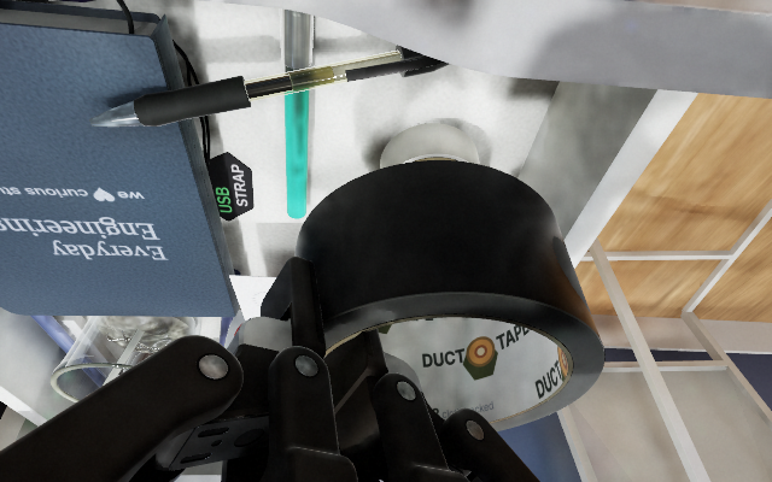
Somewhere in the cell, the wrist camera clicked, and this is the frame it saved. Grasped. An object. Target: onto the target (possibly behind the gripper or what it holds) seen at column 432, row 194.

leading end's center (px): [425, 260]
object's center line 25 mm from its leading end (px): [431, 317]
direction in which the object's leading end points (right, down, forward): [-0.01, -0.76, 0.65]
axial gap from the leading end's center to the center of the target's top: 48 mm
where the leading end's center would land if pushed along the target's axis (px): [418, 173]
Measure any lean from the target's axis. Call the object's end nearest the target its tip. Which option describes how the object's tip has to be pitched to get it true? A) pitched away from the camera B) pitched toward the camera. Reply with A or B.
B
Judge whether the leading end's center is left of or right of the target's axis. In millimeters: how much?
5 mm left
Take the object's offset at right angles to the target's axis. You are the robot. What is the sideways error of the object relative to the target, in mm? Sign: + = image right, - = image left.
-5 mm
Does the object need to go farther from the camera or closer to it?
Farther from the camera, by 14 mm.
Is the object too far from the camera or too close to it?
Too close to the camera, by 14 mm.
